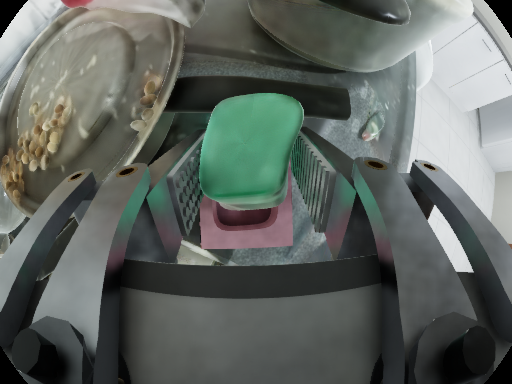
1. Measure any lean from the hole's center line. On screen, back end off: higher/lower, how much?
Higher, 4°
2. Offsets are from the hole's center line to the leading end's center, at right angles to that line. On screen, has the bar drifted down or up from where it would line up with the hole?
Up
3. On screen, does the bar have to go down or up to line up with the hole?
Down
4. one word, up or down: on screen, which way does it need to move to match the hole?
down
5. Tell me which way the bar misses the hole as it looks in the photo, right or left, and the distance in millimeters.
Right, 3 millimeters
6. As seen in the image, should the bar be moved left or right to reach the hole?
Left
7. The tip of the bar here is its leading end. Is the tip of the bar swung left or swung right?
It's swung right.
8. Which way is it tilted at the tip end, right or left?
right
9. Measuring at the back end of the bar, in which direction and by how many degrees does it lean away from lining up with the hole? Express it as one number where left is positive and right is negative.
+5°
